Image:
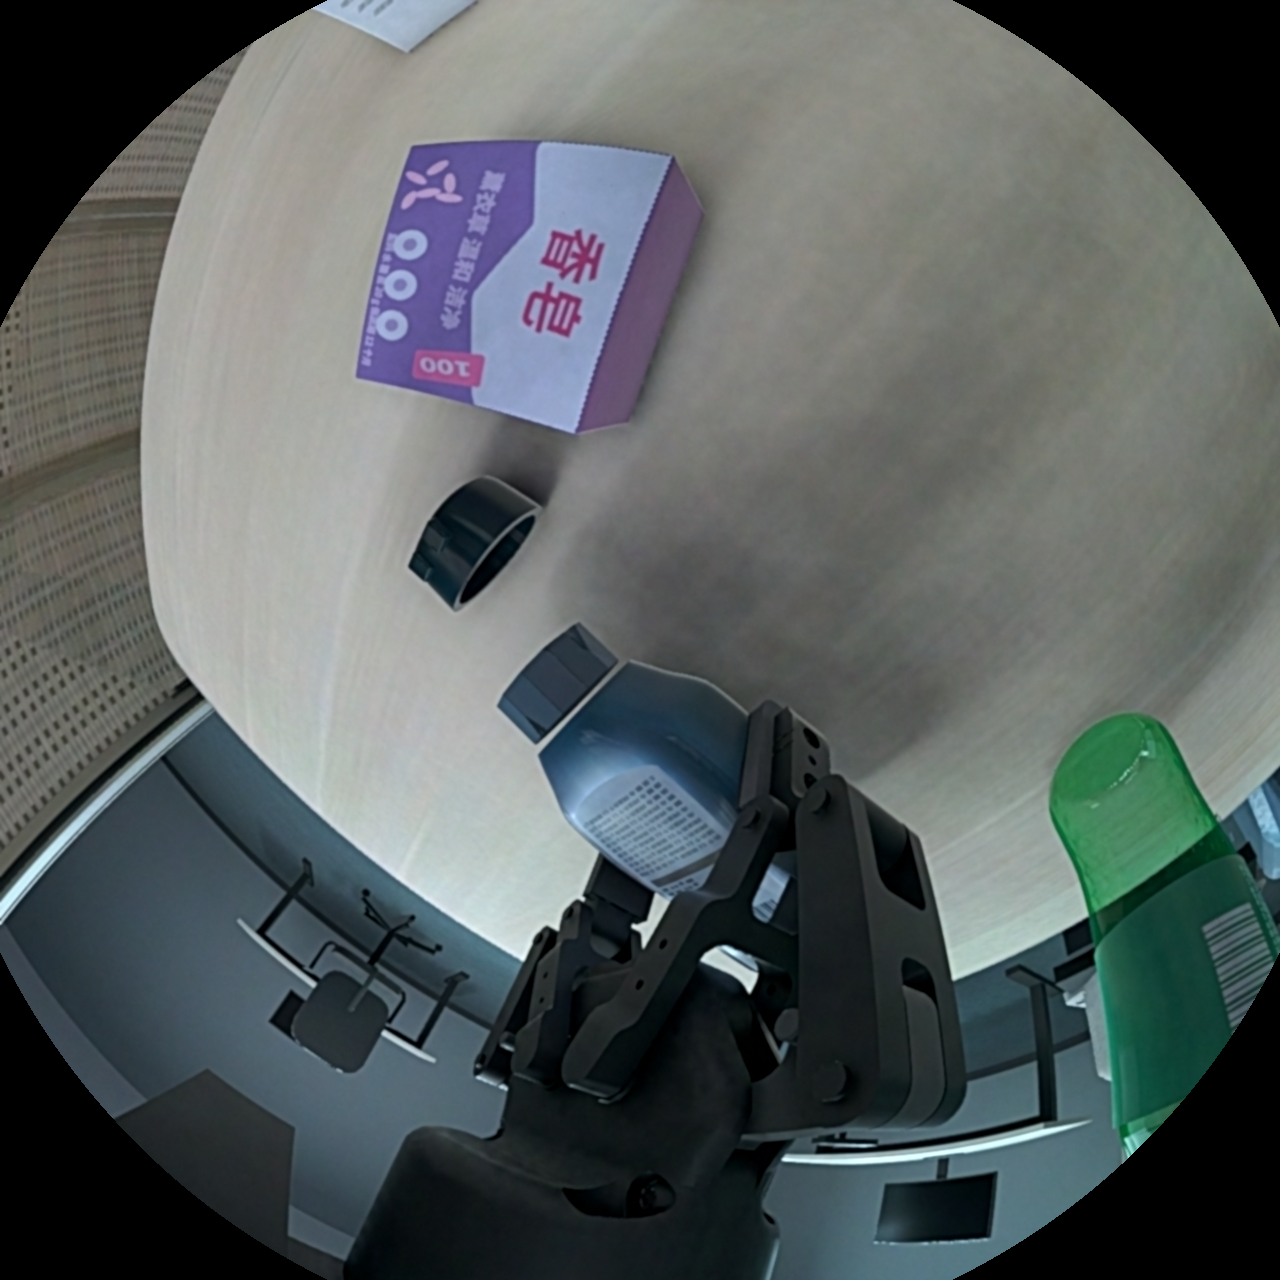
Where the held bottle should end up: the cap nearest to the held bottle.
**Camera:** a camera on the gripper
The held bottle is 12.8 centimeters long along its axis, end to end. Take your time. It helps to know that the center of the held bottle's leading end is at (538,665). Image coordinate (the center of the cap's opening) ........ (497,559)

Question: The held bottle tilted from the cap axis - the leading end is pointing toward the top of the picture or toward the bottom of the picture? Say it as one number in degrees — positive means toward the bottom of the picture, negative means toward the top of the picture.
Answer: -5
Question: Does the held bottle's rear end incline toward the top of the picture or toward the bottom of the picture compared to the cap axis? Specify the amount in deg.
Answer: Down, 5°
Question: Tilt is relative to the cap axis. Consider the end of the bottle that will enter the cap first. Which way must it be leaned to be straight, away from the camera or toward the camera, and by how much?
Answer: Toward the camera, 10°
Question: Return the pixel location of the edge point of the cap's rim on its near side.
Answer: (490,548)
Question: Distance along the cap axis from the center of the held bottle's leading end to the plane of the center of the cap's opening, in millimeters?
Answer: 30.1 mm
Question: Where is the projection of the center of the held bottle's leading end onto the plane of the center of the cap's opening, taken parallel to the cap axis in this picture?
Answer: (462,600)
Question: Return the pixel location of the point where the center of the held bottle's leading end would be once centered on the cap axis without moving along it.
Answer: (573,623)
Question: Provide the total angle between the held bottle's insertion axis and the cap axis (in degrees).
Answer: 11°
